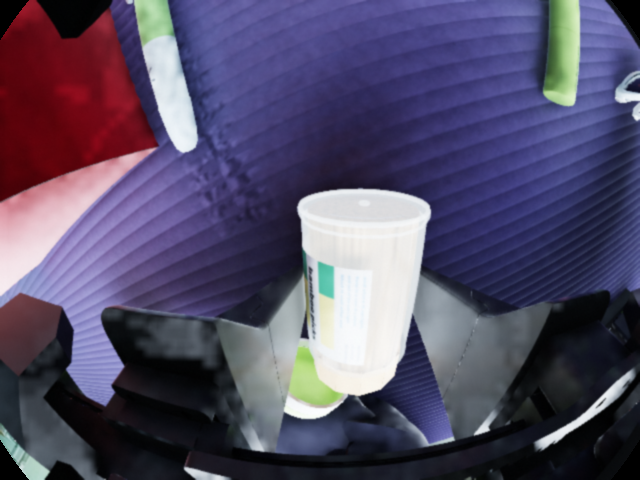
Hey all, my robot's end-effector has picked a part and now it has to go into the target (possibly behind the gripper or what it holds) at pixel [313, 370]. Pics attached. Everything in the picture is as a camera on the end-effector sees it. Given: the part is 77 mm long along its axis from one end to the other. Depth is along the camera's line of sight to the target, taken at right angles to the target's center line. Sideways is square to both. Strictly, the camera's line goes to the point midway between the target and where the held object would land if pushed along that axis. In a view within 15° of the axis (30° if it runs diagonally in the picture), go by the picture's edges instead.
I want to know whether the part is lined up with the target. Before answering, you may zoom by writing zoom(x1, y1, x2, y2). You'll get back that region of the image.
zoom(250, 160, 570, 480)
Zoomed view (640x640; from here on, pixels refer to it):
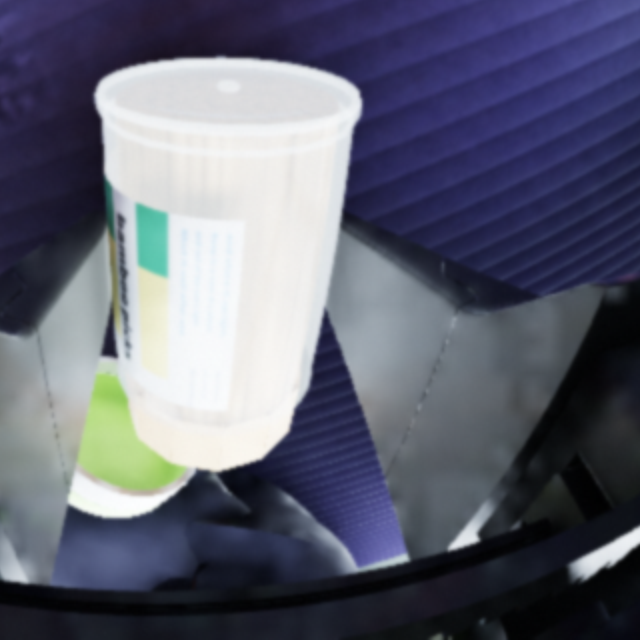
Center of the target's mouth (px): (126, 421)
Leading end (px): (211, 404)
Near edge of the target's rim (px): (81, 466)
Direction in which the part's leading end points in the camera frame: [0.03, 0.92, 0.38]
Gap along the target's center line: 20.5 mm
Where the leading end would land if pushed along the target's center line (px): (172, 446)
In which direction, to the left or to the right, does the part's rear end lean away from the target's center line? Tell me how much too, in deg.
Left, 24°
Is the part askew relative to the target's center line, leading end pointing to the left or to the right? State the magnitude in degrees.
Right, 24°
